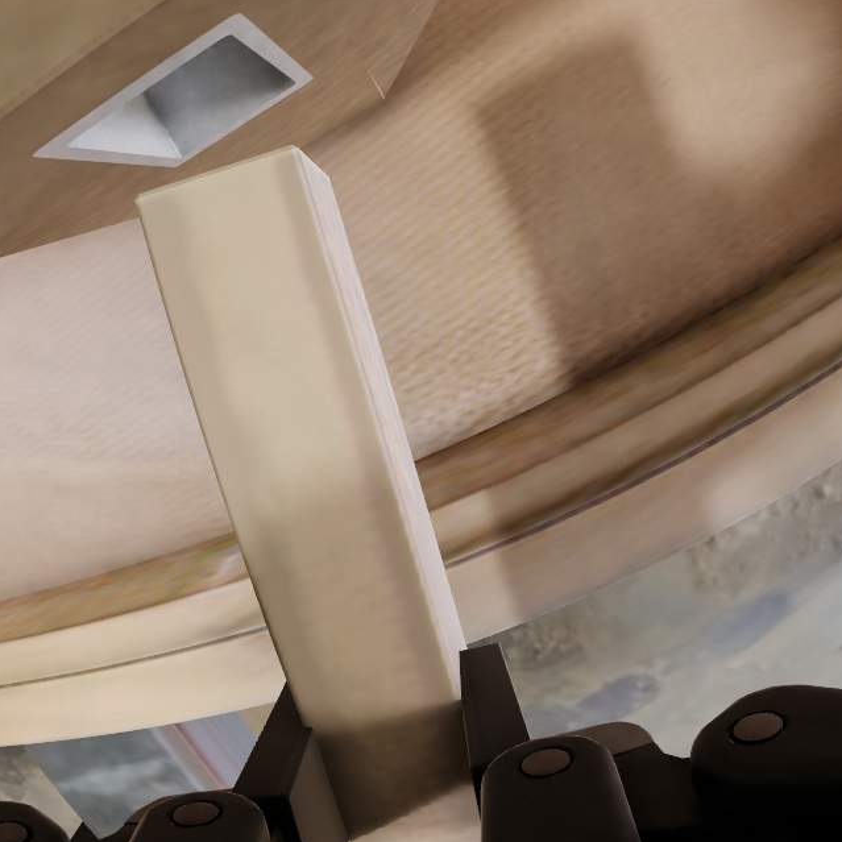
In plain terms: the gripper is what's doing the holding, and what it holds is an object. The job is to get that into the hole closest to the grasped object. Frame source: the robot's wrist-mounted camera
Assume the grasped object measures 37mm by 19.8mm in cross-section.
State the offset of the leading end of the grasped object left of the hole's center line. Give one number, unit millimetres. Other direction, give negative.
-0.3
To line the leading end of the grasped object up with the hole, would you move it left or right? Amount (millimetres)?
Left, 0.3 mm
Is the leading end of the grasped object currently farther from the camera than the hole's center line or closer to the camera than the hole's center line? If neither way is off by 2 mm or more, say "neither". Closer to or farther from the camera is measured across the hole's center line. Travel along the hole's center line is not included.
Farther
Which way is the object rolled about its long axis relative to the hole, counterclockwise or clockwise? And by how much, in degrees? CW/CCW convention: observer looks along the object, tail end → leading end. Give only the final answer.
Clockwise, 4°
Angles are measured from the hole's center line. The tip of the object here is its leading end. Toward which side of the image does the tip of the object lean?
Right
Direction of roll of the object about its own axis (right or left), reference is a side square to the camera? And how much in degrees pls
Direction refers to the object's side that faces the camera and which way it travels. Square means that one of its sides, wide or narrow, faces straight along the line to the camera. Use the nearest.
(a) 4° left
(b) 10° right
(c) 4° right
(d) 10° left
d
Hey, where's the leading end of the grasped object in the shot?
(245, 183)
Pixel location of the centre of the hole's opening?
(199, 108)
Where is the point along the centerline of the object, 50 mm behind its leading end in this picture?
(349, 531)
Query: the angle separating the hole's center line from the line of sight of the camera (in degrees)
76°
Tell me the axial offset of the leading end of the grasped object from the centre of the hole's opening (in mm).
11.3 mm
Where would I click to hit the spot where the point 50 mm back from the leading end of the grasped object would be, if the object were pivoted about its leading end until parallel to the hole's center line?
(431, 494)
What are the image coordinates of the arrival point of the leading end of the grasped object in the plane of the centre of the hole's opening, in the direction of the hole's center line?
(204, 113)
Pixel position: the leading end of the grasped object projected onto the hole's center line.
(241, 181)
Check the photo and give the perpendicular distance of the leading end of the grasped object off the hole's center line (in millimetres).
3.5 mm
